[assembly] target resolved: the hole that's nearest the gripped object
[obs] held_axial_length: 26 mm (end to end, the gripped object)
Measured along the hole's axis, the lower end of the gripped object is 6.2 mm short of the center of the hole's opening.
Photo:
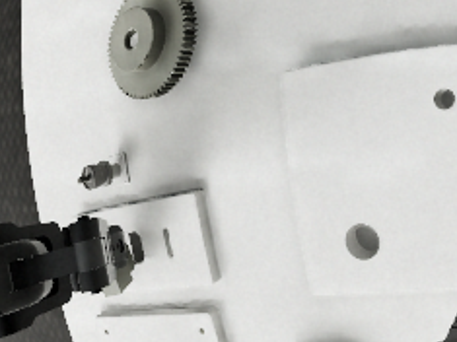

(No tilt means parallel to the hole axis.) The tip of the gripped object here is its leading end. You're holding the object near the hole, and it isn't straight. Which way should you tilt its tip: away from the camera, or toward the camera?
toward

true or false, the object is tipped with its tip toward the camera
false

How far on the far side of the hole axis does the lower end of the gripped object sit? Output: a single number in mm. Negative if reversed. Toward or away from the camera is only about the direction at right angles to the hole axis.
5

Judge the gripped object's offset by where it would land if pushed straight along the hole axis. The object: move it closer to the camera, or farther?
Closer
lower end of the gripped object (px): [126, 256]
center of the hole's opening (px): [136, 247]
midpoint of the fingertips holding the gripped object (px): [100, 250]
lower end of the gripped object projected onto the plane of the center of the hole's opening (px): [133, 253]
